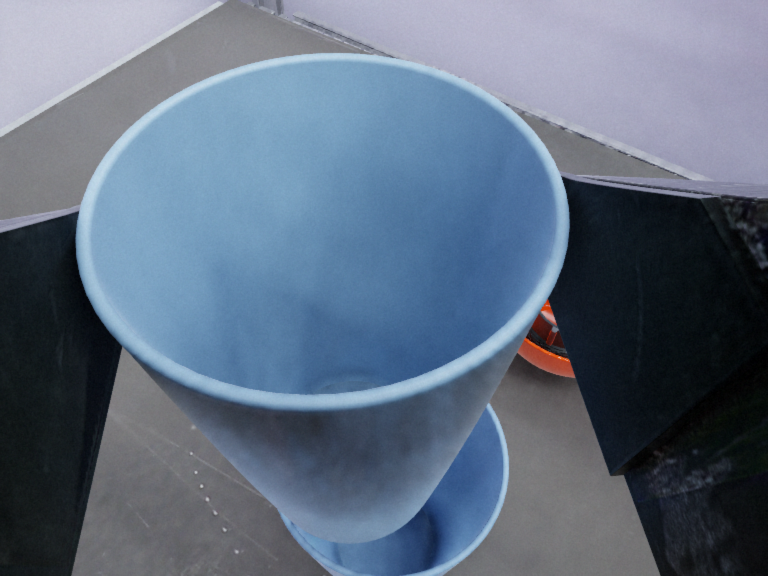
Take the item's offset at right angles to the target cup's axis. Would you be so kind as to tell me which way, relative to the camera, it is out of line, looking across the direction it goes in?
Toward the camera

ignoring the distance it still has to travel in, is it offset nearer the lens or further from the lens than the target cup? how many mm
nearer the lens, 8 mm

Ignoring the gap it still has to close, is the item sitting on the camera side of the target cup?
Yes

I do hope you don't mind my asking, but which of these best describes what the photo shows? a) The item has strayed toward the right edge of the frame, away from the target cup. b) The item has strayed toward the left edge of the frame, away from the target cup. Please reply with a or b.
b
